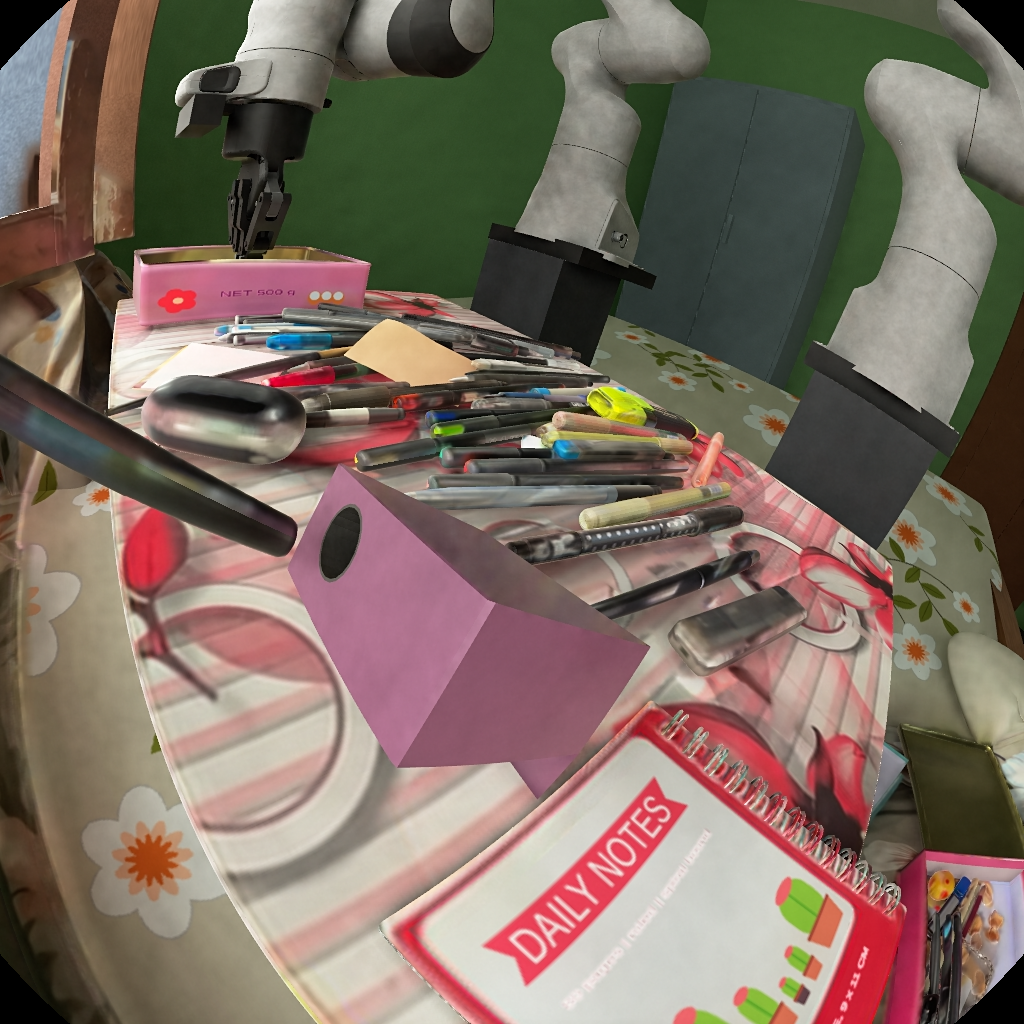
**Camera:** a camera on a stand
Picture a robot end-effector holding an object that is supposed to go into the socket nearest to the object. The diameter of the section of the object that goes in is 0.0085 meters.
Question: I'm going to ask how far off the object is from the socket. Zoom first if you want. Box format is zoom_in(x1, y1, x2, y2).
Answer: zoom_in(130, 440, 380, 690)
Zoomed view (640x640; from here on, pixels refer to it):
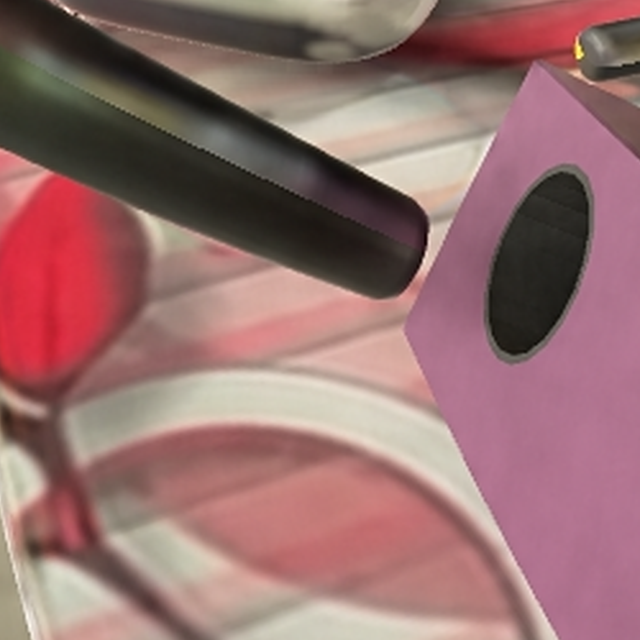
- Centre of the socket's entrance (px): [535, 262]
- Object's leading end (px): [411, 257]
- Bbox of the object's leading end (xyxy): [386, 207, 438, 308]
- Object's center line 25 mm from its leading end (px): [74, 100]
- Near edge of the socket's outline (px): [579, 276]
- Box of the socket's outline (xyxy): [488, 172, 589, 354]
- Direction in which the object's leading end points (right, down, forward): [0.61, 0.39, 0.69]
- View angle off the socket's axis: 64°
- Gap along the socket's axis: 8.3 mm
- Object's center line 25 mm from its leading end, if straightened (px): [65, 120]
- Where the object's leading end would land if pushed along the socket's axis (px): [514, 294]
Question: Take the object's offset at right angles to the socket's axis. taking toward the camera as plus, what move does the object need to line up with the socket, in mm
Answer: +1.6 mm
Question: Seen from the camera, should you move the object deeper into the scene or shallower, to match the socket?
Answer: Shallower
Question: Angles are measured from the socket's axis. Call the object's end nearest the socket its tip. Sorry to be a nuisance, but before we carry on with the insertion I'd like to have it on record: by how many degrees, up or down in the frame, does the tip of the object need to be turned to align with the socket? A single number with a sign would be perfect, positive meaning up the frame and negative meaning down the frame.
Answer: +3°
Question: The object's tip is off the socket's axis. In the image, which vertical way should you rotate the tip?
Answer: Up
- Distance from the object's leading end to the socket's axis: 3.0 mm
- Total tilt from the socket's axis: 3°
